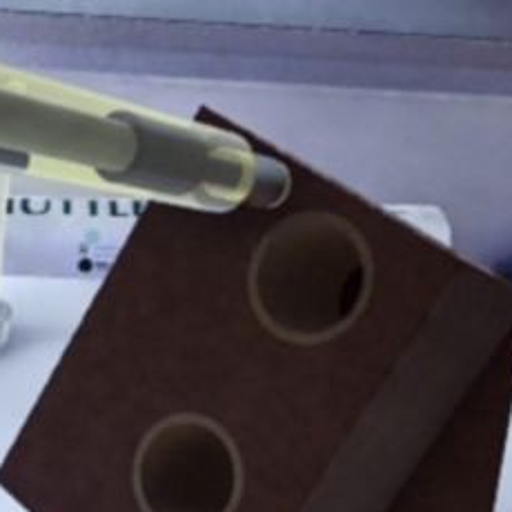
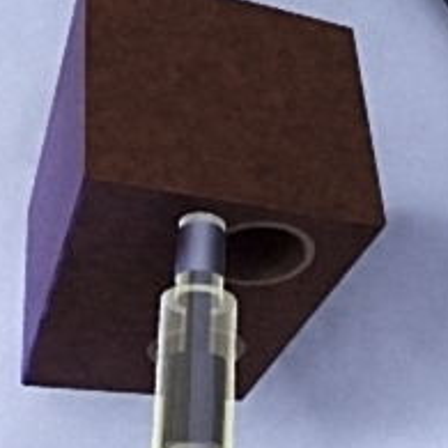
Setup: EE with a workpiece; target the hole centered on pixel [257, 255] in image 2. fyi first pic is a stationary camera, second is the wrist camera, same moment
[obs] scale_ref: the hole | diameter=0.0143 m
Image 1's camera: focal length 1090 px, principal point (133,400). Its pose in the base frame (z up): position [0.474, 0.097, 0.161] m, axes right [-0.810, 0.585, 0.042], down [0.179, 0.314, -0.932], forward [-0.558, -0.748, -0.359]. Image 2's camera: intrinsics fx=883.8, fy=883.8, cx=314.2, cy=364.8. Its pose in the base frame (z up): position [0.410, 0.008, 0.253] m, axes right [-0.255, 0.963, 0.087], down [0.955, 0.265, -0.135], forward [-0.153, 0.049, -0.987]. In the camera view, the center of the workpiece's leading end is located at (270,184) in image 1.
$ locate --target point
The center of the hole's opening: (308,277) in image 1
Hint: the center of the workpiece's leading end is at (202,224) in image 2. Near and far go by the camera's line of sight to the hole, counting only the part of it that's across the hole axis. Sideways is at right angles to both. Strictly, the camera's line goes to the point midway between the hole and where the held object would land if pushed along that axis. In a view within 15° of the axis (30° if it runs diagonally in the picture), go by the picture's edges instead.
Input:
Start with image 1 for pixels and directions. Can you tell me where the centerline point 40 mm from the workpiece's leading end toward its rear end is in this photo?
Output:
(60,132)
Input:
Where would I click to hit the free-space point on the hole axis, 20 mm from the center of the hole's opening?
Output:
(238,254)
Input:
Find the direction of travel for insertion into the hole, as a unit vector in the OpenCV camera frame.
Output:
[0.52, 0.03, 0.85]
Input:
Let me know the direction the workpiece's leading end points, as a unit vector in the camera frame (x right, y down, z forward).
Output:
[0.62, -0.03, 0.79]
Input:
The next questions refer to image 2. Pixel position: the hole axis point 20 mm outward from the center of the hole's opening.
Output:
(269,379)
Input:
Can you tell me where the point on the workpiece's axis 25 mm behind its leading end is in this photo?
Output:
(194,401)
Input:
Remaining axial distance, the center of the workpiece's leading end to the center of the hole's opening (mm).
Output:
1.4 mm
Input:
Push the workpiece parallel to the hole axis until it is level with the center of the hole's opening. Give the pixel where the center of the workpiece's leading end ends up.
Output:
(201,215)
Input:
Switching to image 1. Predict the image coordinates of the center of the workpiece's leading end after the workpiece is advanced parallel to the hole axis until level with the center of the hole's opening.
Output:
(274,186)
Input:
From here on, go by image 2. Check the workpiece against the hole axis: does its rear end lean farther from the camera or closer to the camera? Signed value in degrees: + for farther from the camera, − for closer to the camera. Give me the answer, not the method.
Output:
+5
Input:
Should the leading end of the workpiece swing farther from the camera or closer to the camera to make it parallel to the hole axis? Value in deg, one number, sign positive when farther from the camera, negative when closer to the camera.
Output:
+5
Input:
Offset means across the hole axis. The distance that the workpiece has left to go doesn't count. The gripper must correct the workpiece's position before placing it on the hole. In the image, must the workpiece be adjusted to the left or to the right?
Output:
To the right
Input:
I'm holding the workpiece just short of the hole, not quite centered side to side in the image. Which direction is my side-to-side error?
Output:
Leftward.
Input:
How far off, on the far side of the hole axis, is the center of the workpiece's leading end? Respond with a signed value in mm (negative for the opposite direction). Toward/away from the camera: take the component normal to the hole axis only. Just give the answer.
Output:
-10.7
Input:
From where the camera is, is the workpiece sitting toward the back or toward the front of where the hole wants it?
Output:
front
